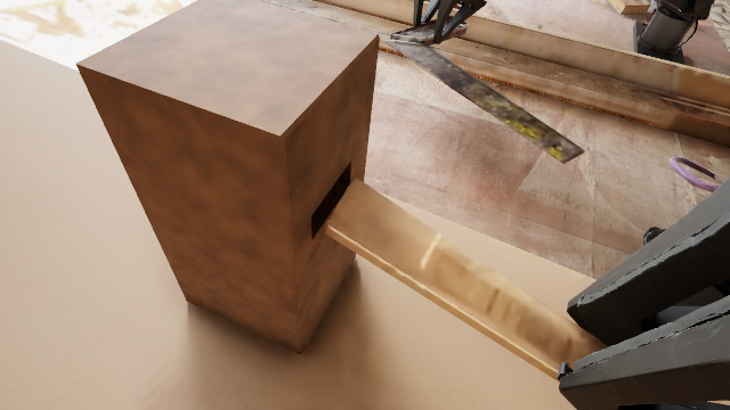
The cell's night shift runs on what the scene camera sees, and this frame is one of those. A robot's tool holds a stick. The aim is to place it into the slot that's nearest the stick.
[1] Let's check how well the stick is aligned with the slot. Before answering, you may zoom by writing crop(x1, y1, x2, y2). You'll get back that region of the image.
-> crop(190, 30, 570, 410)
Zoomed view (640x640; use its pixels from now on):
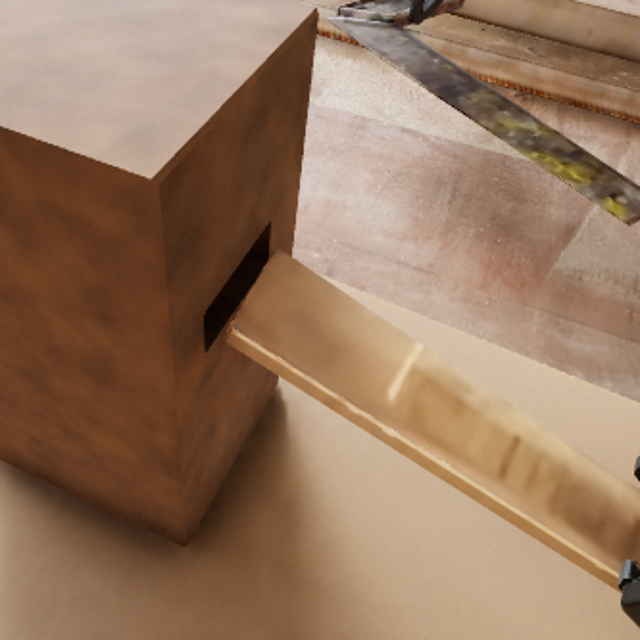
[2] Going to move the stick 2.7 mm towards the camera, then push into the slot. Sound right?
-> Not yet. That move goes the wrong way. Swing the stick's rear end 11.6° up in the image and 9.9° towards the camera, pivoting on its leading end. Move the stick 2.7 mm away from the camera. Then guide it straight in.
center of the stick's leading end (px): (246, 288)
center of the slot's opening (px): (239, 284)
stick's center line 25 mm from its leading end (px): (397, 383)
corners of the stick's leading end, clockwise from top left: (276, 245), (269, 260), (214, 333), (220, 319)
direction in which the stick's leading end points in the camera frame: [-0.84, -0.54, 0.04]
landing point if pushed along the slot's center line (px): (233, 283)
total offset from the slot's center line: 2.7 mm
